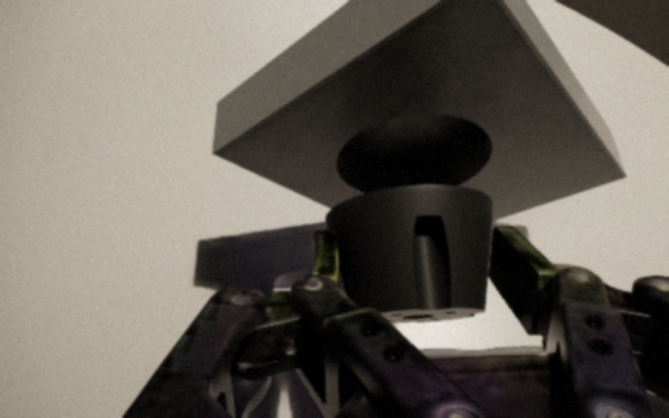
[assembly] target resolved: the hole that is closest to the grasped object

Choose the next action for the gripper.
Swing the grasped object's back end 7 degrees closer to the camera, pivoting on its leading end. Shift the grasped object 5 mm right and 8 mm farther from the camera. Then guide it straight in.
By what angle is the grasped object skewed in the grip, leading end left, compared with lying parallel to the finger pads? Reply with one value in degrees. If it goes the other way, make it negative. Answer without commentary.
1
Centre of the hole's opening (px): [412, 162]
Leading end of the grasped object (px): [407, 215]
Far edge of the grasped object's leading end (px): [411, 237]
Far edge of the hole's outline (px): [416, 197]
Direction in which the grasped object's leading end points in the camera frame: [-0.05, -0.94, 0.33]
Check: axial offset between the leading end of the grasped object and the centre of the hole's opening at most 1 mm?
No
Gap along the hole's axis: 29 mm
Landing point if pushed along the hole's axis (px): [400, 152]
